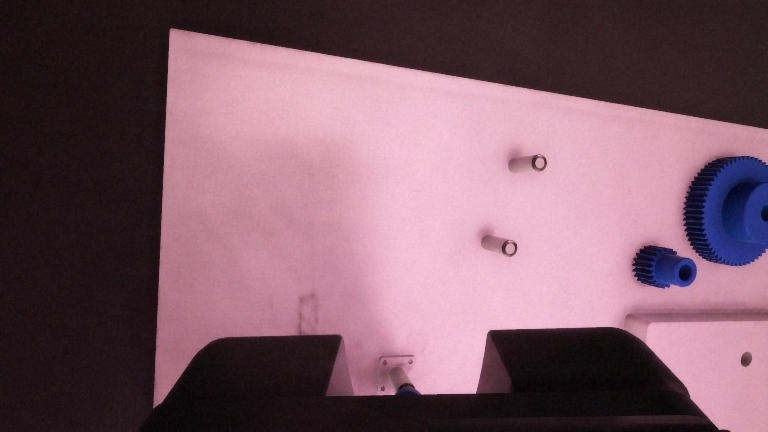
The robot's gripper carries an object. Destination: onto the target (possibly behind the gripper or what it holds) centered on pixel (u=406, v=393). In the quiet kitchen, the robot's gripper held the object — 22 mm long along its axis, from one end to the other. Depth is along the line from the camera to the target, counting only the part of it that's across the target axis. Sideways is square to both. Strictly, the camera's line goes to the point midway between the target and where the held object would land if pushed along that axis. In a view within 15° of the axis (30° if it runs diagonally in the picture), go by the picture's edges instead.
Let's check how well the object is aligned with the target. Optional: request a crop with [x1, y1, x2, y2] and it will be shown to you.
[350, 332, 450, 432]
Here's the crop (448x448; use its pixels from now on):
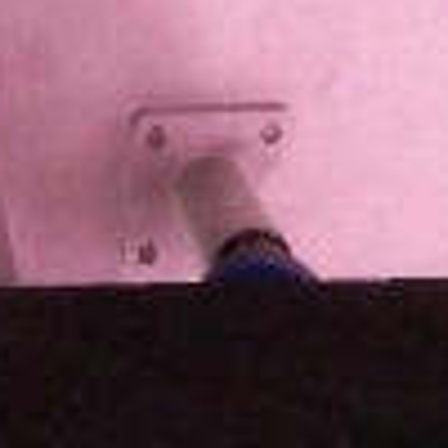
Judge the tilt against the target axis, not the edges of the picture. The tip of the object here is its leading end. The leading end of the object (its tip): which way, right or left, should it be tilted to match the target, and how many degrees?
Left, 10°
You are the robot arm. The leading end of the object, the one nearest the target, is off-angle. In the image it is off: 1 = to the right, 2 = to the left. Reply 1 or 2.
1
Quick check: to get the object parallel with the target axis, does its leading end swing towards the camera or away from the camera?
towards
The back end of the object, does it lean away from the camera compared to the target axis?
no
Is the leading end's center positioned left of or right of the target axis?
left
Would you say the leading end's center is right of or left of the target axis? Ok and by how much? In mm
1.8 mm left
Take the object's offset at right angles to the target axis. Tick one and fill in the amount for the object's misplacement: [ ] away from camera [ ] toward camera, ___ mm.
Away from camera, 3.4 mm
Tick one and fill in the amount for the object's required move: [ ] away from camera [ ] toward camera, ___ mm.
Toward camera, 3.4 mm
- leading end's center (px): (260, 325)
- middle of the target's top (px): (254, 273)
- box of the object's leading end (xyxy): [184, 246, 337, 404]
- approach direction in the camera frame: [-0.24, -0.07, 0.97]
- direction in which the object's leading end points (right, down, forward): [0.04, 0.07, 1.00]
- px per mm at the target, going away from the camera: 9.5
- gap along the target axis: 2.2 mm
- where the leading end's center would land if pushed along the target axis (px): (253, 311)
